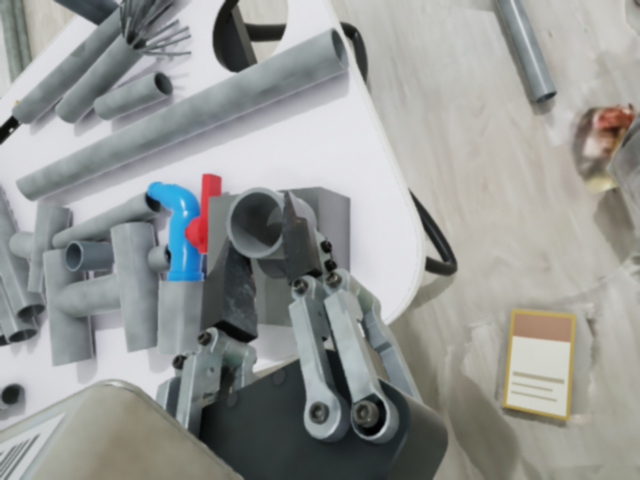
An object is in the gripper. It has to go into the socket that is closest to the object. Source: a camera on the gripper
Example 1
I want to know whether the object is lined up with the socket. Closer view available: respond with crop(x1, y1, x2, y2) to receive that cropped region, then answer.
crop(220, 140, 390, 310)
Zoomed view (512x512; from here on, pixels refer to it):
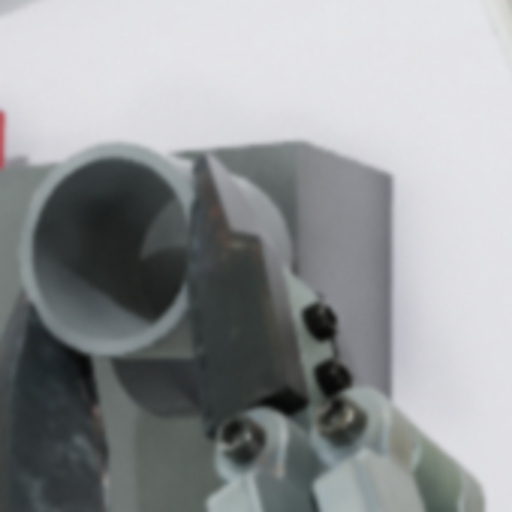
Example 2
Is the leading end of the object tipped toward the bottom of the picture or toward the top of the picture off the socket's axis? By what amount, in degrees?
0°
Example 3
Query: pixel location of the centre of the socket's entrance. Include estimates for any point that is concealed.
[178, 332]
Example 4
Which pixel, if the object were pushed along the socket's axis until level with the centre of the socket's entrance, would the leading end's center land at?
[242, 270]
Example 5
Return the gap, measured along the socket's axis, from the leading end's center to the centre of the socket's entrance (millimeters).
11.9 mm
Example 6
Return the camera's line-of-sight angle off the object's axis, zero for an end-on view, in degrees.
28°
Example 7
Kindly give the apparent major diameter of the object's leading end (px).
185 px
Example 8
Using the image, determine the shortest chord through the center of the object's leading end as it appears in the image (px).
163 px
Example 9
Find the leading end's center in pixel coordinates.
[208, 265]
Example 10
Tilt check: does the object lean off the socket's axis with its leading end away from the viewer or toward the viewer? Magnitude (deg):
away, 5°
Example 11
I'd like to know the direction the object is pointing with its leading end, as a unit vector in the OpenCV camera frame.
[0.39, 0.05, 0.92]
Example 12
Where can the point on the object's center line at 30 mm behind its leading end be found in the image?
[119, 250]
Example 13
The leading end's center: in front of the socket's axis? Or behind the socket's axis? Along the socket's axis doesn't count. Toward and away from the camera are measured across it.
in front
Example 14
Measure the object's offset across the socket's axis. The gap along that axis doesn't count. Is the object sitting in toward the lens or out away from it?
in
